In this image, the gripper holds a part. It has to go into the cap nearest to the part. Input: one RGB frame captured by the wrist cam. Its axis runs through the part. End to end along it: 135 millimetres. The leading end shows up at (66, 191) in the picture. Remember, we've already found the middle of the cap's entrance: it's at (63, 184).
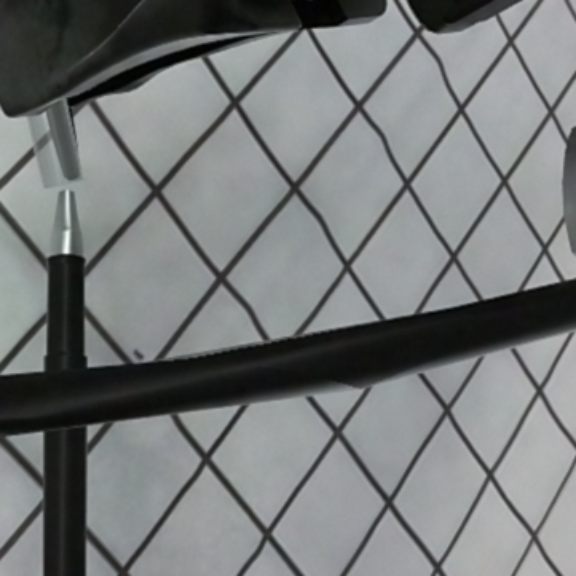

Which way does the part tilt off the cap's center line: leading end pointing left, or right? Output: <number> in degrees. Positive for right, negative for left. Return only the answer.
13
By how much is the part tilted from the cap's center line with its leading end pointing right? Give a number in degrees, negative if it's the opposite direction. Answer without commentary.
13
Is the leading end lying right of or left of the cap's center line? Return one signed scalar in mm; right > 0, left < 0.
0.2
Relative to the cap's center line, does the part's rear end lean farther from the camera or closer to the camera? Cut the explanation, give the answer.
Closer
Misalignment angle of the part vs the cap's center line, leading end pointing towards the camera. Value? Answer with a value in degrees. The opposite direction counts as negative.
-20
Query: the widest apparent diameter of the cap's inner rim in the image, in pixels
39
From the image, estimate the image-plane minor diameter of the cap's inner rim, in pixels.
0
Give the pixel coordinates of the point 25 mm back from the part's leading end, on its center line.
(65, 302)
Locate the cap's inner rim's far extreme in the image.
(63, 184)
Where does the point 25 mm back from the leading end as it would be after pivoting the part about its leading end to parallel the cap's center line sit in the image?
(91, 300)
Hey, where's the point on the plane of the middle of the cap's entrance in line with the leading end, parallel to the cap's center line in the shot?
(64, 184)
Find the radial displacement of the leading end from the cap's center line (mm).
8.2
